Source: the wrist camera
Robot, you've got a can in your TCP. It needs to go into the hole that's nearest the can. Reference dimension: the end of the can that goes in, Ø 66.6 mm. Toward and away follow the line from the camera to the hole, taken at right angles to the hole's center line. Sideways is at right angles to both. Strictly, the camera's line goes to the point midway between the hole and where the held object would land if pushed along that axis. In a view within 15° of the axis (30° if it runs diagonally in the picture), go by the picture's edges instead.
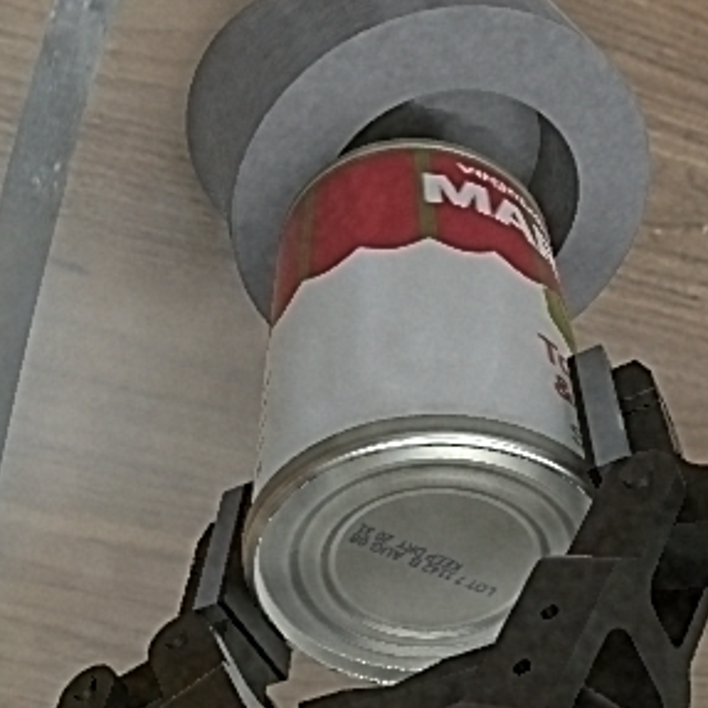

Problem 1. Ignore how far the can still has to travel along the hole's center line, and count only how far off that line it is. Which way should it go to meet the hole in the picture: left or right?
Right

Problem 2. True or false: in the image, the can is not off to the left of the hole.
False

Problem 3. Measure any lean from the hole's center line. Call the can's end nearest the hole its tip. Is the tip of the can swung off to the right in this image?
Yes.

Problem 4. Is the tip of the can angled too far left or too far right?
Too far right

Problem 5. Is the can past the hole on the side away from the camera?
Yes

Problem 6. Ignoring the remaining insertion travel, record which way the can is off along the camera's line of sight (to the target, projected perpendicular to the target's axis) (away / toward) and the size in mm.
Away, 2.0 mm

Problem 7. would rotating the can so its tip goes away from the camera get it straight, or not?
no

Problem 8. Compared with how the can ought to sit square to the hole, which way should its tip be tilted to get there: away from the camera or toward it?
Toward it

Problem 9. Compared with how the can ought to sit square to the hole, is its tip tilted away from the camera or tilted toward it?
Away from the camera
